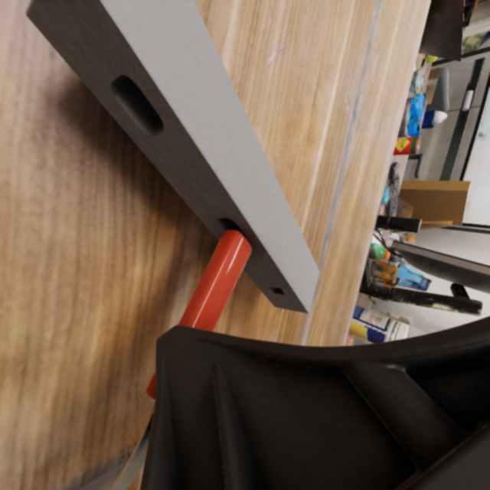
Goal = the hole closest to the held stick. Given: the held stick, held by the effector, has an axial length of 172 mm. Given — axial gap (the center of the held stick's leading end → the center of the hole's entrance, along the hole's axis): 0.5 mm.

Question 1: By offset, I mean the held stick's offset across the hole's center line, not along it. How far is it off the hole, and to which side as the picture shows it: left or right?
6.3 mm to the right

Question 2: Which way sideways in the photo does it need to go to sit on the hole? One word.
left

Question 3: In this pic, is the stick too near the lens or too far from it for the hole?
Too far

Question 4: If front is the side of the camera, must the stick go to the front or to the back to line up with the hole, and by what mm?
To the front, 2.0 mm.

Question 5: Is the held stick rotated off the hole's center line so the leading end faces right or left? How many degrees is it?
0°

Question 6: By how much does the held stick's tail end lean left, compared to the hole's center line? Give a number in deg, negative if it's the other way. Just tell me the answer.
0
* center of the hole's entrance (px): (231, 231)
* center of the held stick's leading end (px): (239, 237)
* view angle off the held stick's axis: 60°
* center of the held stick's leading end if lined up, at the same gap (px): (231, 231)
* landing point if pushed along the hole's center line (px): (240, 237)
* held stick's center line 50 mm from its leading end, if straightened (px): (201, 317)
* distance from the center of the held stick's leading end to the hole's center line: 6.6 mm
